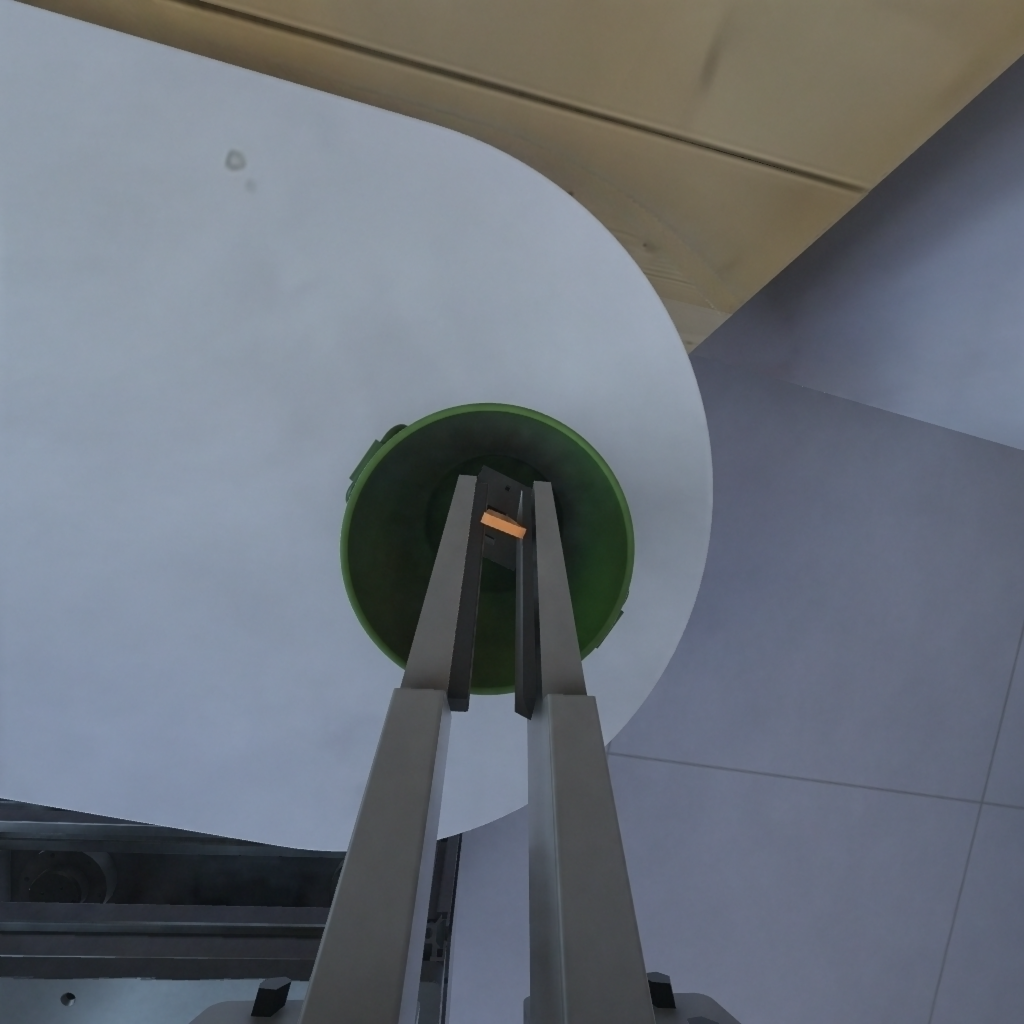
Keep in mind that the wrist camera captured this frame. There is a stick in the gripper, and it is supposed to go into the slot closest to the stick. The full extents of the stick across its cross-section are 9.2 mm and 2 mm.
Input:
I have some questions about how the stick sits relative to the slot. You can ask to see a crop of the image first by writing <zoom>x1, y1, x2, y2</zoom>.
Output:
<zoom>450, 460, 550, 560</zoom>
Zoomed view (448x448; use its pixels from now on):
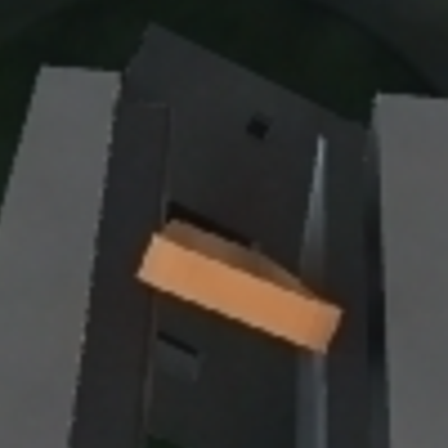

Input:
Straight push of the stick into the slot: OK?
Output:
No. Turn the stick 4° clockwise, as seen from its back end. Move the stick 0.8 mm to the left and 0.8 mm toward the top of the picture. Then push it straight in.

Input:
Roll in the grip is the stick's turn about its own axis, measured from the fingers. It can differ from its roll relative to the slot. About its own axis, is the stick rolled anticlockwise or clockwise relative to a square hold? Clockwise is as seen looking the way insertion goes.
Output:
clockwise
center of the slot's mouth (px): (206, 236)
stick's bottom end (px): (214, 246)
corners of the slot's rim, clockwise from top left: (165, 197), (262, 245), (247, 275), (150, 228)
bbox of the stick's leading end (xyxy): [167, 219, 262, 273]
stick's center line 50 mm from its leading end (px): (228, 270)
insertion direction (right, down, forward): [-0.04, -0.05, 1.00]
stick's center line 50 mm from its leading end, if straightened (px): (212, 293)
